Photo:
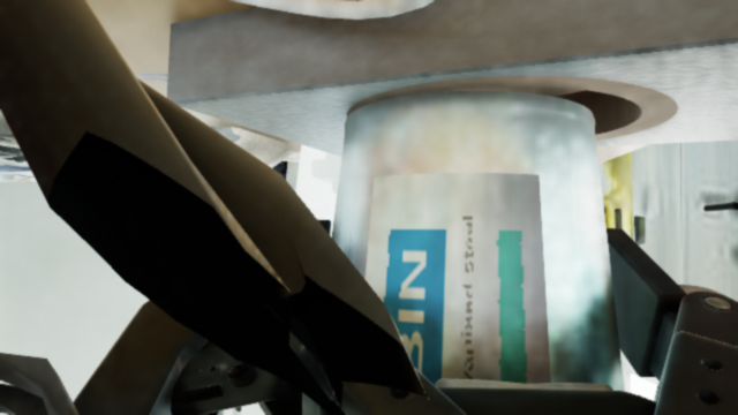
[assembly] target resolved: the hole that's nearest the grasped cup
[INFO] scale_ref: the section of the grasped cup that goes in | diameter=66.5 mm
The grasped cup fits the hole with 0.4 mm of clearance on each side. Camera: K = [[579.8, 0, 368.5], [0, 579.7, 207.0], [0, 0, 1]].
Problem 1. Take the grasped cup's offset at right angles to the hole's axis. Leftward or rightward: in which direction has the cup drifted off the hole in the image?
Leftward
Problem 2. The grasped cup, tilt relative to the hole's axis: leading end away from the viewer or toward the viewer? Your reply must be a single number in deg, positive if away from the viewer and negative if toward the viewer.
0.6
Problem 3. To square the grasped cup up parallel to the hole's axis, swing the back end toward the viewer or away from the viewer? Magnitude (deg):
0.6° away
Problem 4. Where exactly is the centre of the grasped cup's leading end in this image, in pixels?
(465, 123)
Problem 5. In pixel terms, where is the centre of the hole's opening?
(502, 121)
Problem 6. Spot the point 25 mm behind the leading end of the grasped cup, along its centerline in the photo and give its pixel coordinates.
(464, 216)
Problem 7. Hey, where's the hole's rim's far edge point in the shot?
(498, 143)
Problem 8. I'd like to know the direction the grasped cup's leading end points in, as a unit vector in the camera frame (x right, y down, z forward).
[0.02, -1.00, 0.08]
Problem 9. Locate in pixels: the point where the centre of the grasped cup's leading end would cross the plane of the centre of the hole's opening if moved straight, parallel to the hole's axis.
(465, 120)
